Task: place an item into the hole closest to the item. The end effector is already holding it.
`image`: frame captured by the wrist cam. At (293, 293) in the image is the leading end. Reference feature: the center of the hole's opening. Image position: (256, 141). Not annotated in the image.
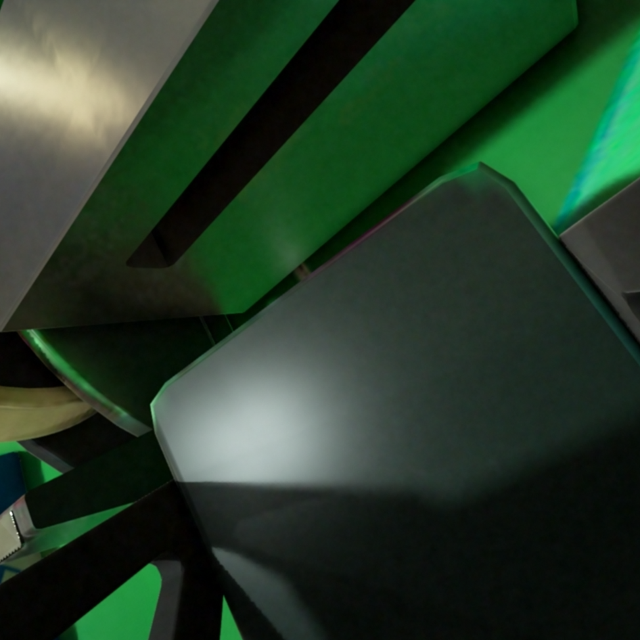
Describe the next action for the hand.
Swing the item's tail end 3° away from the camera, pivoting on its leading end. Turn it 12° counterclockwise, as seen from its tail end. Shift the item 8 mm right and 3 mm towards the camera. Then slide it straight in.
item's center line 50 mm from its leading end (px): (438, 553)
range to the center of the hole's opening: 9.3 cm
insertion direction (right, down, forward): [-0.47, -0.86, 0.20]
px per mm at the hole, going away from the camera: 3.4
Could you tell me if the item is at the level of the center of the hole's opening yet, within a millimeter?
no
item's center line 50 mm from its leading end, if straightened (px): (431, 550)
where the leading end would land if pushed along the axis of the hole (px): (226, 170)
